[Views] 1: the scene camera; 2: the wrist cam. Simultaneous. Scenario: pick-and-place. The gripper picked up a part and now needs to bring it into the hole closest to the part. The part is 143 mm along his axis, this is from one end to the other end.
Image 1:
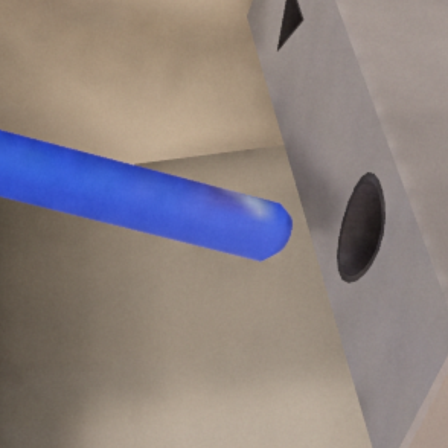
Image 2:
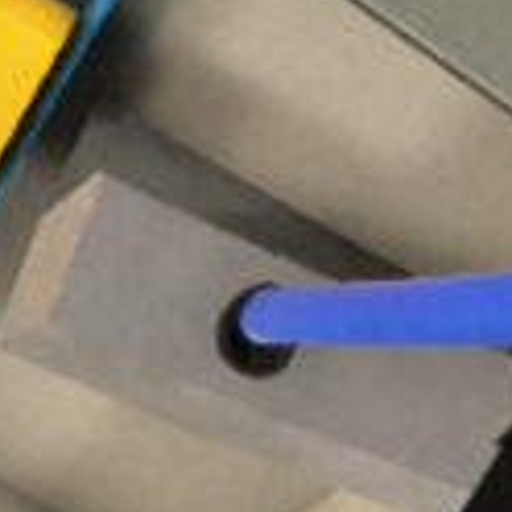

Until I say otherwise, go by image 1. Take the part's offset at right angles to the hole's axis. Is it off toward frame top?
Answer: No

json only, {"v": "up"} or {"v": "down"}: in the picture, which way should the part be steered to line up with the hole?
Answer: {"v": "up"}

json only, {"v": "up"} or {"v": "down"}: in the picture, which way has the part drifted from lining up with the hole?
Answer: {"v": "down"}

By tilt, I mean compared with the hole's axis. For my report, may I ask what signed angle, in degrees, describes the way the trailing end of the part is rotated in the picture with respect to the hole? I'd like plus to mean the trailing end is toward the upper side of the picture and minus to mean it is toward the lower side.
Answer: +7°

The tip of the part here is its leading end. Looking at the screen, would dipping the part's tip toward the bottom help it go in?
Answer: No

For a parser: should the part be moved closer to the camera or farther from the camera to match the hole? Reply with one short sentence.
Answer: It should be moved farther from the camera.

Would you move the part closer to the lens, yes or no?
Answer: No
